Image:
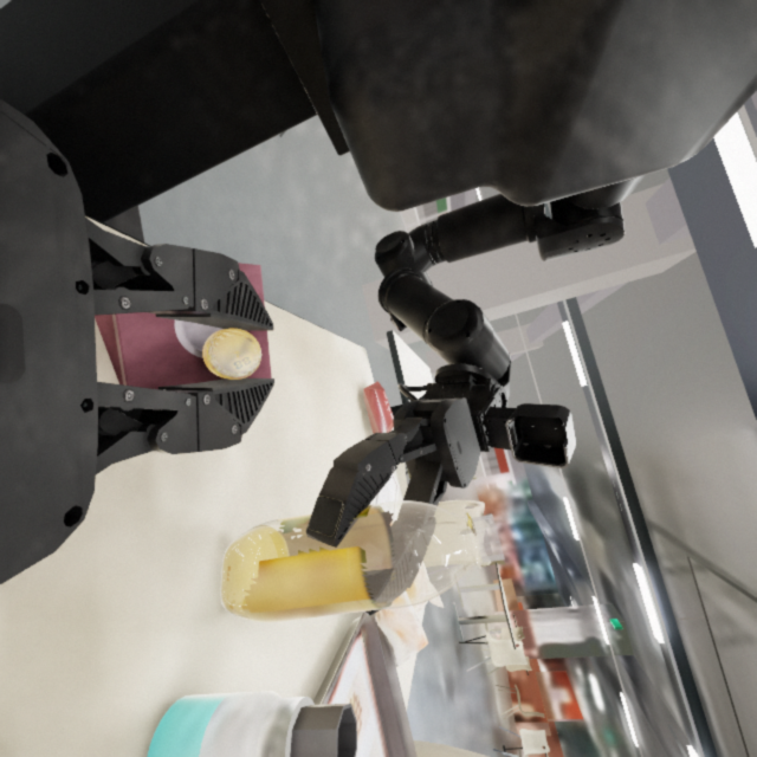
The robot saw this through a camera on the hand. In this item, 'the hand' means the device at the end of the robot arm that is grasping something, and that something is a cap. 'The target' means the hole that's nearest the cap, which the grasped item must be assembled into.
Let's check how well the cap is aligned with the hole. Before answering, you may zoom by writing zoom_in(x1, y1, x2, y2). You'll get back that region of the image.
zoom_in(130, 270, 290, 430)
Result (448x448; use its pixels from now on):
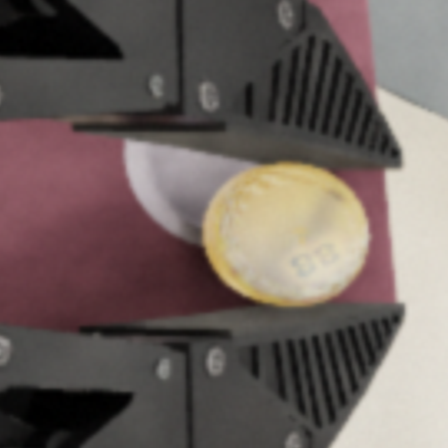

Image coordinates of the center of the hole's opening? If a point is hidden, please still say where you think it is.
(229, 161)

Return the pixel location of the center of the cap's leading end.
(280, 234)

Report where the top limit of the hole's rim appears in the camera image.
(218, 87)

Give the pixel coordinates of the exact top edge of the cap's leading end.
(271, 165)

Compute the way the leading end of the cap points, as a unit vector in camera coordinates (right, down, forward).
[-0.57, -0.07, 0.82]

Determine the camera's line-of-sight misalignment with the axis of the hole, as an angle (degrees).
15°

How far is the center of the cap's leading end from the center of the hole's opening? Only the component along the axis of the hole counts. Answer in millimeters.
Can't tell exactly from nearly end-on: about 9 to 33 mm. A look from the side would help.

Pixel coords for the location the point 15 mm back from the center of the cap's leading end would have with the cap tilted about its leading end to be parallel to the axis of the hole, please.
(303, 235)

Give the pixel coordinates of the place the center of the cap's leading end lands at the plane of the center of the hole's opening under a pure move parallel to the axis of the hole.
(262, 234)

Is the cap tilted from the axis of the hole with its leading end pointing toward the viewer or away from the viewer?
Away

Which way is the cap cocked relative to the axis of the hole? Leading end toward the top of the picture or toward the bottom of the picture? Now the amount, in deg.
Down, 1°

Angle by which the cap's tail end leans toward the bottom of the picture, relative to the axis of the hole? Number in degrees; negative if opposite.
-1

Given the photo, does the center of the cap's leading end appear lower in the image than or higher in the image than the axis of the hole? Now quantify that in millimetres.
Lower, 17.2 mm

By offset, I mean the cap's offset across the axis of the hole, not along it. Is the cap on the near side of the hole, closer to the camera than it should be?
No
